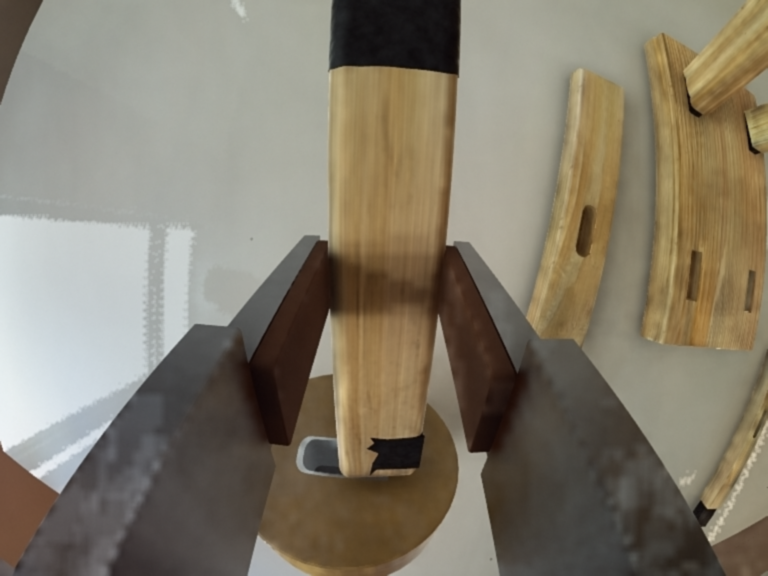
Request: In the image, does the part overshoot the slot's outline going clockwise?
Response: No.

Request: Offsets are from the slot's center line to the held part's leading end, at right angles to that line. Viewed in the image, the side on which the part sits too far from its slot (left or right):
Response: Right

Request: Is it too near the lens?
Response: Yes

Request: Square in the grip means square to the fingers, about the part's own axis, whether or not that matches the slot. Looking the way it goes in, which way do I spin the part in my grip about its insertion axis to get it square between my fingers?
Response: Clockwise

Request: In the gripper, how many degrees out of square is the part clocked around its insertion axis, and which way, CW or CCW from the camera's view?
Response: 6° CCW

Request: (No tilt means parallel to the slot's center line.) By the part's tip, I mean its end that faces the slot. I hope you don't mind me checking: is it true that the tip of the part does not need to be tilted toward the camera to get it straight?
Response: Yes

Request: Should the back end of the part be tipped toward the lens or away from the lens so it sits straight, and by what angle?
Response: Toward the lens, 11°
